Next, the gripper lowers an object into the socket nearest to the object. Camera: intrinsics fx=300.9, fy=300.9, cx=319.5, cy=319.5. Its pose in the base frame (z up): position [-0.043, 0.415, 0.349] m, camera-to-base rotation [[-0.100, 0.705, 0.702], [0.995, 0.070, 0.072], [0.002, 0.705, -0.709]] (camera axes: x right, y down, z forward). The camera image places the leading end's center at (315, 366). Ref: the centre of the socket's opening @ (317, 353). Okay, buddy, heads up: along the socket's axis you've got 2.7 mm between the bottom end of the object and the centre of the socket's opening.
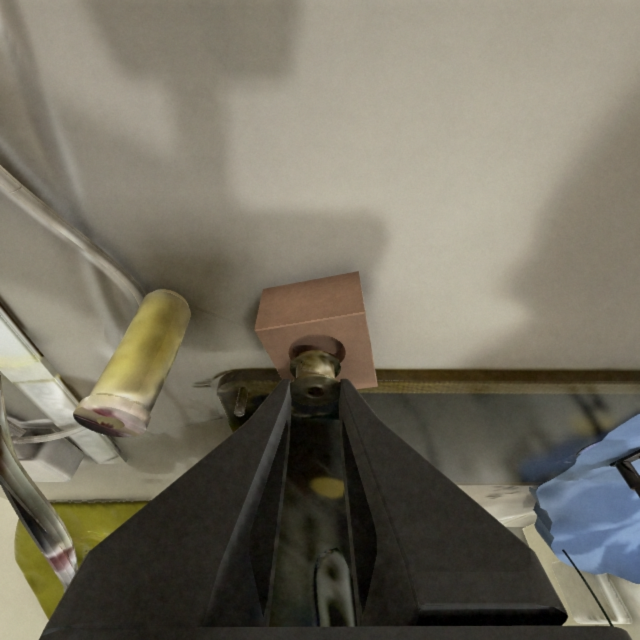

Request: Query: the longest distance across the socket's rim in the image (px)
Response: 57

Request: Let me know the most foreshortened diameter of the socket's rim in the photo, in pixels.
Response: 36

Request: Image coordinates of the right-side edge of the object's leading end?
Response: (340, 367)

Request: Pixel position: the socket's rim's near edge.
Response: (317, 334)

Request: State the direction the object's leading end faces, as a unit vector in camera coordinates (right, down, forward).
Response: [-0.01, -0.69, 0.72]

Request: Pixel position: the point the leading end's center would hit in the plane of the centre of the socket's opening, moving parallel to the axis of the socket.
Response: (315, 361)

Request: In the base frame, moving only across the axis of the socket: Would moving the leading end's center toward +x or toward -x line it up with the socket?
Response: -x

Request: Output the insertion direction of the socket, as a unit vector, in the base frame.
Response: [0.00, 0.00, -1.00]

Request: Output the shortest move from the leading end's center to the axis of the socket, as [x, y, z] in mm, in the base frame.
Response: [-5.0, 0.2, 0.0]

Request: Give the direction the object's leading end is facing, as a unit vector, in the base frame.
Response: [0.02, 0.00, -1.00]

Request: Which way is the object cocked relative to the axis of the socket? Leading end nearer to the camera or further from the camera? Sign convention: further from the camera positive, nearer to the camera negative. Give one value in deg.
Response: 1

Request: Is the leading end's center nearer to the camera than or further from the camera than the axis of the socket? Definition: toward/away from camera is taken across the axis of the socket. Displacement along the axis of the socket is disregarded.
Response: further

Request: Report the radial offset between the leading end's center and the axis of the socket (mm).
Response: 5.0
